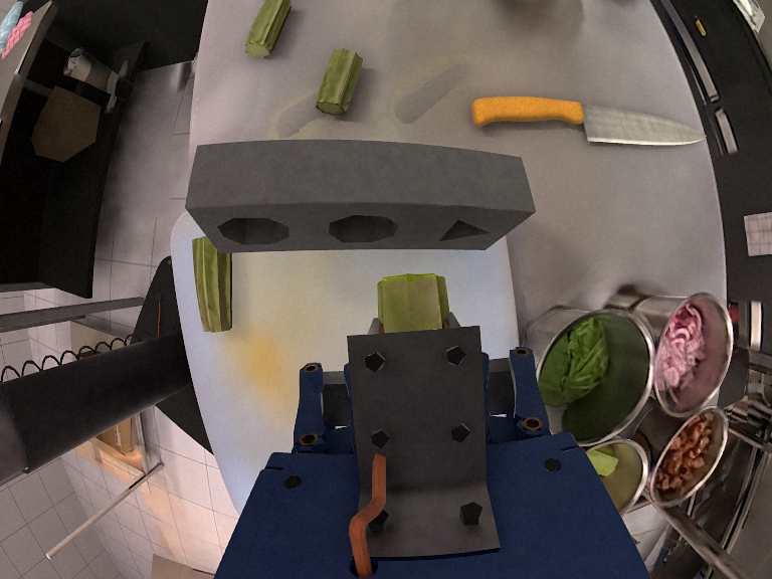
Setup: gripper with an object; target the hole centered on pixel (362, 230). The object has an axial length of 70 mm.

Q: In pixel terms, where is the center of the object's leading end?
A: (409, 279)
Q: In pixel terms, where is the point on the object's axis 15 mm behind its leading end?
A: (411, 305)
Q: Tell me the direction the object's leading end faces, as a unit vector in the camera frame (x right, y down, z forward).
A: [-0.07, -0.99, 0.13]
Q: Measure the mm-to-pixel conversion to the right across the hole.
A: 1.6
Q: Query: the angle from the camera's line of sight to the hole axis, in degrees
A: 67 degrees
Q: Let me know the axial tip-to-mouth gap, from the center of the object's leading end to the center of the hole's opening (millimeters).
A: 36 mm
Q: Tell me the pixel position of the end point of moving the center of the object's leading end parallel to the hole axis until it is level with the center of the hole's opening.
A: (403, 220)
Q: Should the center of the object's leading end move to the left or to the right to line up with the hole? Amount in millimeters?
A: Left, 25 mm
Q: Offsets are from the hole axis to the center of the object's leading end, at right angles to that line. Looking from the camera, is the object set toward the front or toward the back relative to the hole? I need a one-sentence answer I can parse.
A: It is set toward the front.
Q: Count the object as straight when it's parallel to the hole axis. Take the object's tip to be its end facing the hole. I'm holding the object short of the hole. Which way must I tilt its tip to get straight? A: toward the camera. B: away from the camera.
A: B
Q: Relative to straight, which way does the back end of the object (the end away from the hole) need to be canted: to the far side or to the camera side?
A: Camera side
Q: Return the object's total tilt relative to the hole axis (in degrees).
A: 5 degrees
